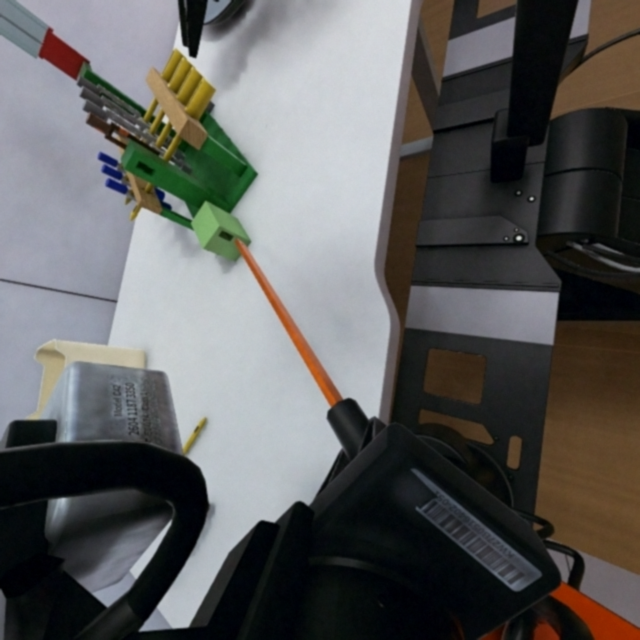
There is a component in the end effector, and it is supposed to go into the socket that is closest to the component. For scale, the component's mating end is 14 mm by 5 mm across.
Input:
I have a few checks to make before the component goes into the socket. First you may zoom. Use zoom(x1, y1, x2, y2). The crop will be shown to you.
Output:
zoom(180, 180, 280, 280)
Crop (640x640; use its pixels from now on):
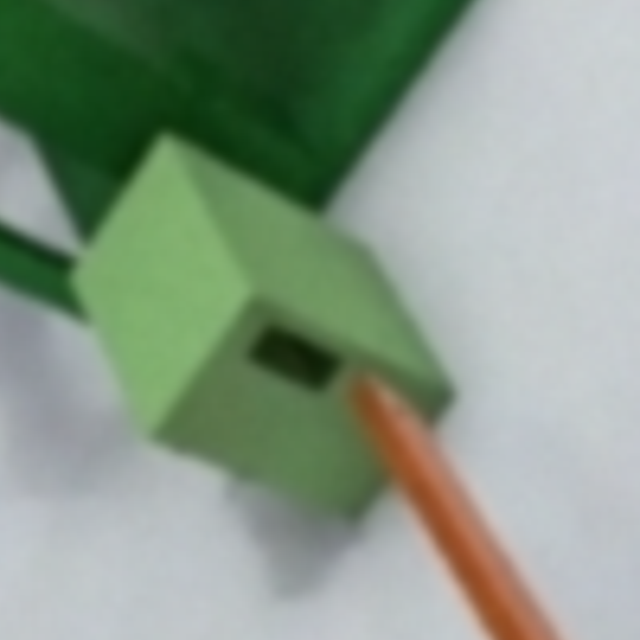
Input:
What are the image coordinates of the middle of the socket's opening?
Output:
(295, 359)
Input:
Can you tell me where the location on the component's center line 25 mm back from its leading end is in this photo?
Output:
(401, 435)
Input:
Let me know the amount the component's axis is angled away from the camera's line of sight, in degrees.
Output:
27
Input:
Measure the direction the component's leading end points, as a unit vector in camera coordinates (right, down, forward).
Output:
[-0.44, -0.60, 0.67]
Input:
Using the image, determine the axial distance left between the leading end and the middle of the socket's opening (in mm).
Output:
14.7
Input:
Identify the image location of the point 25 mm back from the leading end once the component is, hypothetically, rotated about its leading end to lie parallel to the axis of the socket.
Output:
(414, 459)
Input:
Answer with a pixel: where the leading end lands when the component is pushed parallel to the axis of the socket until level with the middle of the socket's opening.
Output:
(341, 333)
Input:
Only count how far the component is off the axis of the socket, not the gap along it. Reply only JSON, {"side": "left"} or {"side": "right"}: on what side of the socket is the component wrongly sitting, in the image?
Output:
{"side": "right"}
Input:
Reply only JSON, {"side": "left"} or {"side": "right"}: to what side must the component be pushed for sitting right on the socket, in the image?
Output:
{"side": "left"}
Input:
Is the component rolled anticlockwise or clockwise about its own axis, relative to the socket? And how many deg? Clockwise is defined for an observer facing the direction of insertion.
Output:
8° clockwise
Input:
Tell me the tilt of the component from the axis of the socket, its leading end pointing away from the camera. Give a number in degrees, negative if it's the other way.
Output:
14
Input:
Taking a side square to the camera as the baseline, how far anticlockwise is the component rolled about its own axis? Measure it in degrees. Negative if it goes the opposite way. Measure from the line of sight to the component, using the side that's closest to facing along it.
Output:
21
